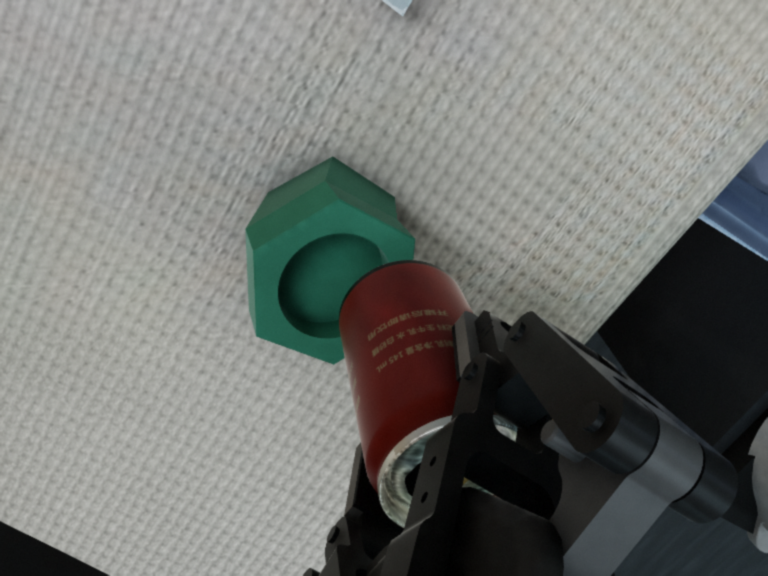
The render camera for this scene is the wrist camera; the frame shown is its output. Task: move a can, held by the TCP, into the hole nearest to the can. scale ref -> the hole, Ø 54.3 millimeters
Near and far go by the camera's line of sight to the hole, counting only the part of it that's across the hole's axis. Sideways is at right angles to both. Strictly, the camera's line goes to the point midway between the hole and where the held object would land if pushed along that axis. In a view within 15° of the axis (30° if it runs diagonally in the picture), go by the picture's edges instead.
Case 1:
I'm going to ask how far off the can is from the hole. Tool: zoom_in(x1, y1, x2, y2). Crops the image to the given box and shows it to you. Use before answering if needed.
zoom_in(150, 150, 490, 490)
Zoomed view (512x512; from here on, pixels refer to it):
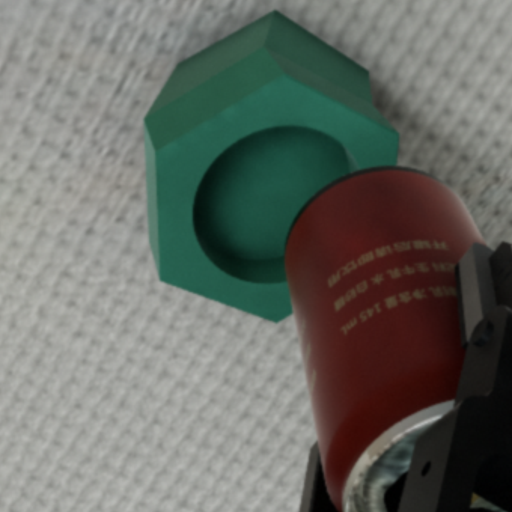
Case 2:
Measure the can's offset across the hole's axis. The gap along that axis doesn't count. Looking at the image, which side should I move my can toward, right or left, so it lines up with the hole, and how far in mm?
Left, 17.6 mm
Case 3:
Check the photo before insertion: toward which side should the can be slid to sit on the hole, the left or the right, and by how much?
The left, 17.6 mm
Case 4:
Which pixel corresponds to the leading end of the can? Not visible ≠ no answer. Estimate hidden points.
(378, 248)
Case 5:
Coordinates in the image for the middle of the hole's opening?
(281, 207)
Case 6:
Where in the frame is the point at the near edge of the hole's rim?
(237, 141)
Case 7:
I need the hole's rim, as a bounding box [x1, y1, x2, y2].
[192, 126, 364, 283]
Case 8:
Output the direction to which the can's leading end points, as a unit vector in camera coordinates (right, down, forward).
[-0.17, -0.52, 0.84]
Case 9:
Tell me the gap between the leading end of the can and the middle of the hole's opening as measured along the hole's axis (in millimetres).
40.0 mm
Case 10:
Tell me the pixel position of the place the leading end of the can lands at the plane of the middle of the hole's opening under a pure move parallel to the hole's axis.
(334, 185)
